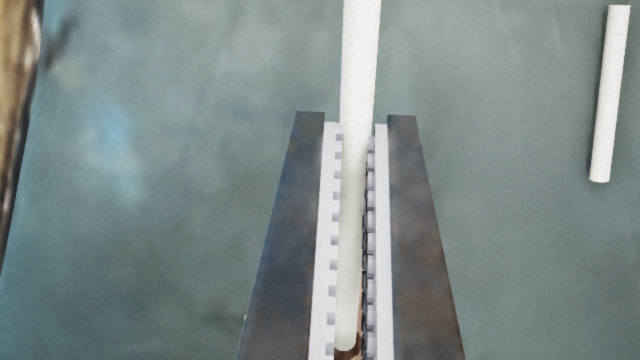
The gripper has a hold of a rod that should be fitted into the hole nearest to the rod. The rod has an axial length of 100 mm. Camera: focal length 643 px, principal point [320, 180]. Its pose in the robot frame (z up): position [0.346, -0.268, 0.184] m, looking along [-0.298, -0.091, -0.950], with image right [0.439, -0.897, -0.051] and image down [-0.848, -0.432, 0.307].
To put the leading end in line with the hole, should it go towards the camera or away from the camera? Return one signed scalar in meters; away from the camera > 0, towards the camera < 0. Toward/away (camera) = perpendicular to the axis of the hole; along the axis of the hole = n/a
+0.0003
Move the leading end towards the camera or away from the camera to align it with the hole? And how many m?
Away, 0.0003 m
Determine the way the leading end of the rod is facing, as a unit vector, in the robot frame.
[-0.85, -0.38, -0.36]
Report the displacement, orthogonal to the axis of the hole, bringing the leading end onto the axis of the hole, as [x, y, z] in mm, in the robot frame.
[-0.1, 0.5, -0.2]
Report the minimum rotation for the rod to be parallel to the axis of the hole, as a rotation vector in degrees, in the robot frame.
[0, 0, 1]
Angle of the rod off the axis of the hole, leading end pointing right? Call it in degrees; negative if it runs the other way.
-1.0
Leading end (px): [343, 341]
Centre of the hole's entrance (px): [341, 342]
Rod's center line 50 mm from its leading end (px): [353, 162]
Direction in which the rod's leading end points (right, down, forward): [-0.01, 0.78, 0.63]
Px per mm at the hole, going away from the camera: 3.7
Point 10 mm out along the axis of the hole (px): [342, 313]
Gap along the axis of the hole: 0.0008 m
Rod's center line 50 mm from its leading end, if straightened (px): [348, 163]
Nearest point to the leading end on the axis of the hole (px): [341, 340]
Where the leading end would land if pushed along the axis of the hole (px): [343, 343]
